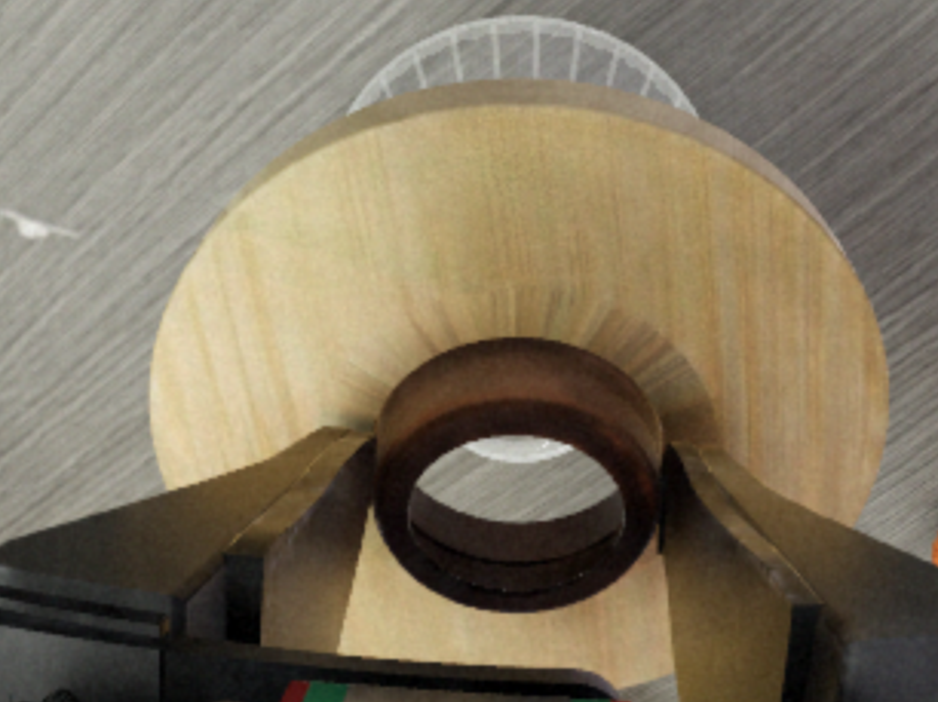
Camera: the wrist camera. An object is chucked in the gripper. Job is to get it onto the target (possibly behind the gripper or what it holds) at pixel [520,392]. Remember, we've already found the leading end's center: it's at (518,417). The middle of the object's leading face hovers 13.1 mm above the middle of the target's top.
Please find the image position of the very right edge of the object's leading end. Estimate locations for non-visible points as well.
(866,407)
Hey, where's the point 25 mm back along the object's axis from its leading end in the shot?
(516,511)
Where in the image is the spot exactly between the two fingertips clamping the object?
(512,542)
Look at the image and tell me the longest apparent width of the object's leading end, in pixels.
701 px
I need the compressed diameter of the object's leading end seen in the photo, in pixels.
577 px
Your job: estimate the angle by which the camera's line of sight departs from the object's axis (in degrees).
35°
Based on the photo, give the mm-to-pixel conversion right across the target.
5.5
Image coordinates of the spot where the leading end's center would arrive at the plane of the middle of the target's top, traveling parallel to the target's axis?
(519,374)
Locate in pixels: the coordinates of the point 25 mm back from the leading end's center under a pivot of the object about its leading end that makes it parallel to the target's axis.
(517,512)
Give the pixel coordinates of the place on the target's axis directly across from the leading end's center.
(520,435)
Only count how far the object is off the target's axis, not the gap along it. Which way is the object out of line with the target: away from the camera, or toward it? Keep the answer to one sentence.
It is out of line toward the camera.
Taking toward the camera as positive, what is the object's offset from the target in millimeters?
4 mm
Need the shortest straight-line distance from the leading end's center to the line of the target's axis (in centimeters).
0.4 cm
